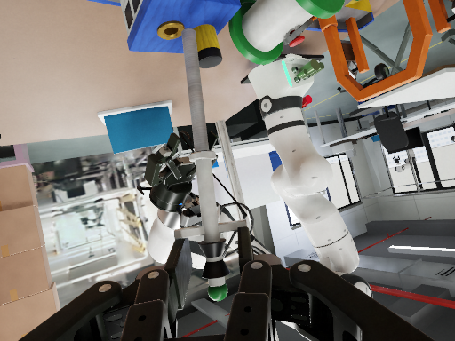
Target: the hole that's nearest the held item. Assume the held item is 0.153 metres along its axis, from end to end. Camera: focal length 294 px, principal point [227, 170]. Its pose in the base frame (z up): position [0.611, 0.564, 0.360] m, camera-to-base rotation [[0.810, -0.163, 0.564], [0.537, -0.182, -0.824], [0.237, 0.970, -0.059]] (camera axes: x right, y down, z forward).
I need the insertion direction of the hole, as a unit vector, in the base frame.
[0.00, 0.00, -1.00]
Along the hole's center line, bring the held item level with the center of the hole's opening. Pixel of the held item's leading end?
[185, 19]
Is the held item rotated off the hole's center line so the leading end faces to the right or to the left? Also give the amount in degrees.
7° right
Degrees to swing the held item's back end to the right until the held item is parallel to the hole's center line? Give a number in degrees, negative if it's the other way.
7
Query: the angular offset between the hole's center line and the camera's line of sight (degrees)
60
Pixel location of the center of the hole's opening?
[171, 32]
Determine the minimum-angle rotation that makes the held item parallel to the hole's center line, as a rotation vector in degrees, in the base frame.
[-4, 6, 0]
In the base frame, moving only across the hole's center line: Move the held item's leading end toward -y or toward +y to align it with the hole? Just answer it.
-y
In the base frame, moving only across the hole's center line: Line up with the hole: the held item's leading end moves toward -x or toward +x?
-x
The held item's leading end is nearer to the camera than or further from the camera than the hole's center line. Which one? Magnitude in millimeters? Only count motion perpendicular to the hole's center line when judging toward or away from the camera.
9.6 mm nearer
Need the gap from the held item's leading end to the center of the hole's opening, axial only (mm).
5.9
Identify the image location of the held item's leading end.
[188, 29]
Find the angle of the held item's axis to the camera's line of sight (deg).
60
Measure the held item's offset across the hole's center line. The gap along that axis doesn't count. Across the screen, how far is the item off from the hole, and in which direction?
9.9 mm to the right
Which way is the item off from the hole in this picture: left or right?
right
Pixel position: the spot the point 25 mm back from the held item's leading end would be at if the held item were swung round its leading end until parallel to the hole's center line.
[198, 70]
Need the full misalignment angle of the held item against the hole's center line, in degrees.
7
